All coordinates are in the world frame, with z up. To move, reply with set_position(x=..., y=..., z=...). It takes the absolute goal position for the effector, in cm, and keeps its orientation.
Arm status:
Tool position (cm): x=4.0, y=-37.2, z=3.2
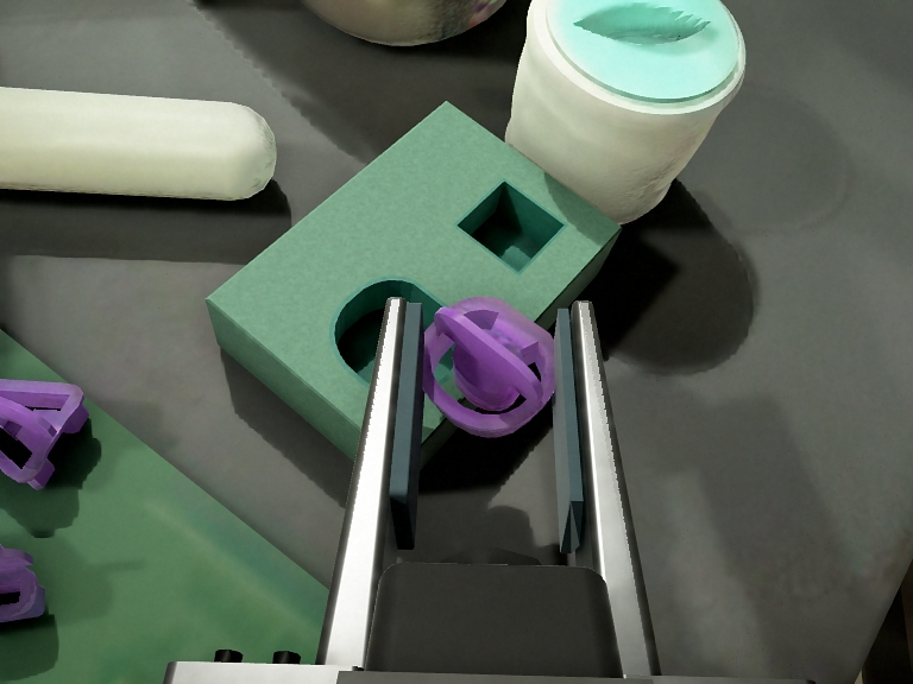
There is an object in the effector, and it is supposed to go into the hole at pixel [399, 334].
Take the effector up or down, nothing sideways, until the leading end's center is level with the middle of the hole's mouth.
set_position(x=4.0, y=-37.2, z=2.0)
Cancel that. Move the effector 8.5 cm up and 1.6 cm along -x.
set_position(x=2.4, y=-37.2, z=11.7)
